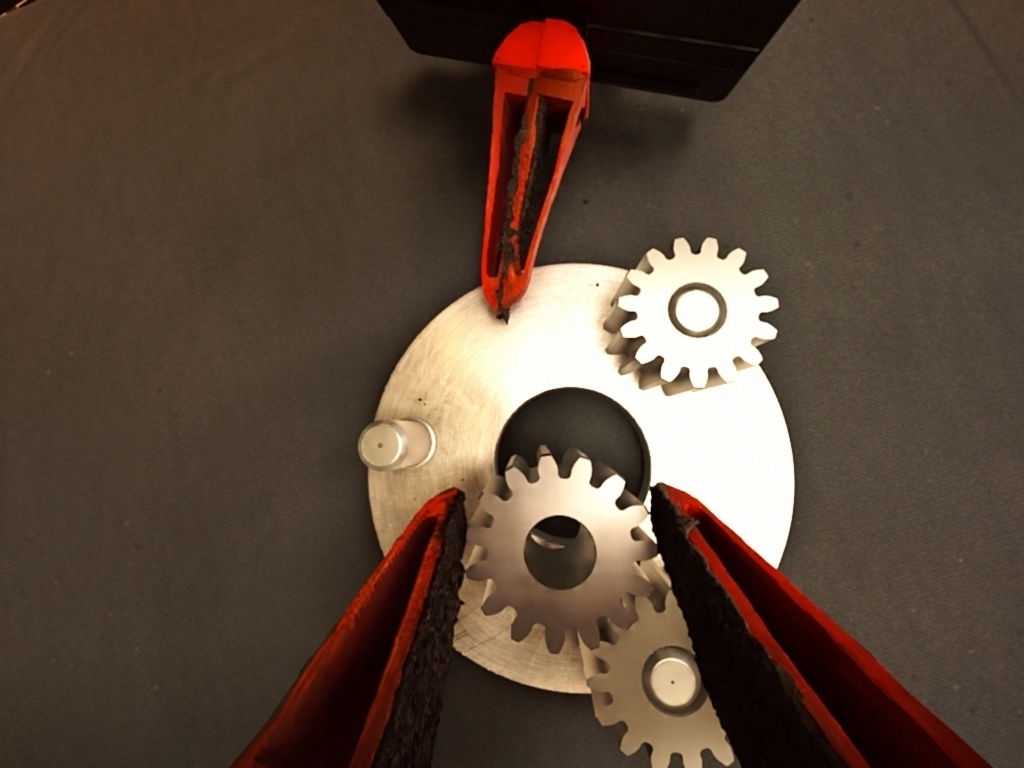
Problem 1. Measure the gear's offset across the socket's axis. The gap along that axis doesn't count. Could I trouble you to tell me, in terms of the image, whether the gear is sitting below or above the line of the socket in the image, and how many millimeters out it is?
Below, 14.3 mm
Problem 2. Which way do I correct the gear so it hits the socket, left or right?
right
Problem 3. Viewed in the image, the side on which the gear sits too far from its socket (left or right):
Left
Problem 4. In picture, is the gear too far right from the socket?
No
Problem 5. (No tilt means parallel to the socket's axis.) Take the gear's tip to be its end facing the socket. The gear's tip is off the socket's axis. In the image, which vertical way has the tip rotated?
Up
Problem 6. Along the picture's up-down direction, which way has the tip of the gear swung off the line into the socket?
Upward
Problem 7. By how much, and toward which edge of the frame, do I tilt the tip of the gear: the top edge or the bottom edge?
2° toward the bottom edge
